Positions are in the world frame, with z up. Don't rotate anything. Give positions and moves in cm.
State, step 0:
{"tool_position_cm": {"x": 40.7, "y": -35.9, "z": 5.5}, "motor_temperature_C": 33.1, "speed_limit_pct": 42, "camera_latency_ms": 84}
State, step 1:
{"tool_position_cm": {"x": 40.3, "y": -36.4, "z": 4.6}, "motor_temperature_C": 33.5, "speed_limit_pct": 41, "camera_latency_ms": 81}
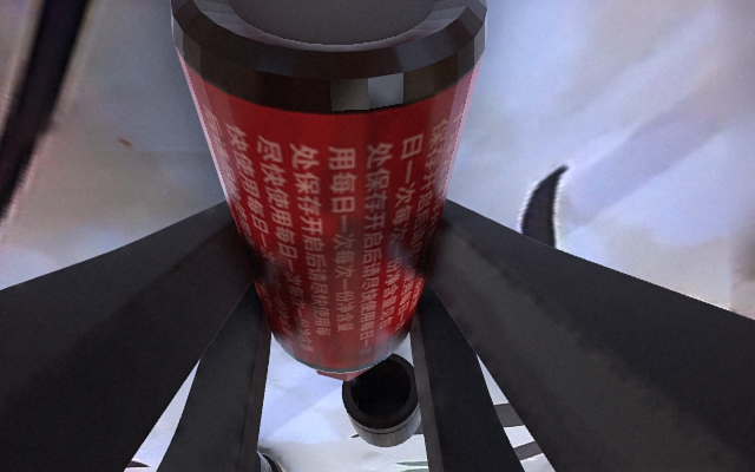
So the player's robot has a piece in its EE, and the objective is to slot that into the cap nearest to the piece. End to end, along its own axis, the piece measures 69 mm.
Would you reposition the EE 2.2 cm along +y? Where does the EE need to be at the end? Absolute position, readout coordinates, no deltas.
{"x": 40.3, "y": -34.2, "z": 4.6}
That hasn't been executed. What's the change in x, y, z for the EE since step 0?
{"x": -0.4, "y": -0.5, "z": -0.9}
